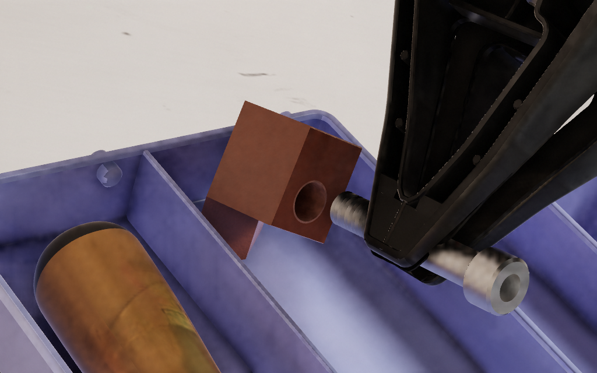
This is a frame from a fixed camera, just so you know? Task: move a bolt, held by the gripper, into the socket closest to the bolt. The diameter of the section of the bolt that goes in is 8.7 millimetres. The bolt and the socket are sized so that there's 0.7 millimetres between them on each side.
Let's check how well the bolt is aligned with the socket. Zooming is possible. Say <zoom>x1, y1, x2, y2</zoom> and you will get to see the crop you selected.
<zoom>260, 130, 360, 230</zoom>
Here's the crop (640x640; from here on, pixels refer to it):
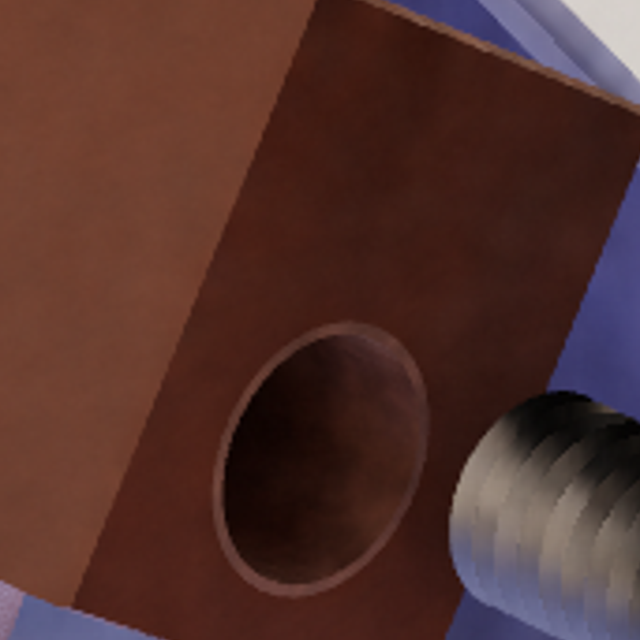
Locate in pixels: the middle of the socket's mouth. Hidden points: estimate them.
[321, 459]
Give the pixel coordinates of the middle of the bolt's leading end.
[524, 494]
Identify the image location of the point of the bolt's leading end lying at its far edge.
[595, 525]
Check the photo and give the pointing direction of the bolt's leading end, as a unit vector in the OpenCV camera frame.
[-0.65, -0.31, 0.69]
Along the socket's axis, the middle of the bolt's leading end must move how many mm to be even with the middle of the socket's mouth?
10.2 mm
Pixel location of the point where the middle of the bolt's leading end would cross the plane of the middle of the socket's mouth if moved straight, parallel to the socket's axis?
[344, 417]
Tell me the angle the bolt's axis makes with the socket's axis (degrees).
2°
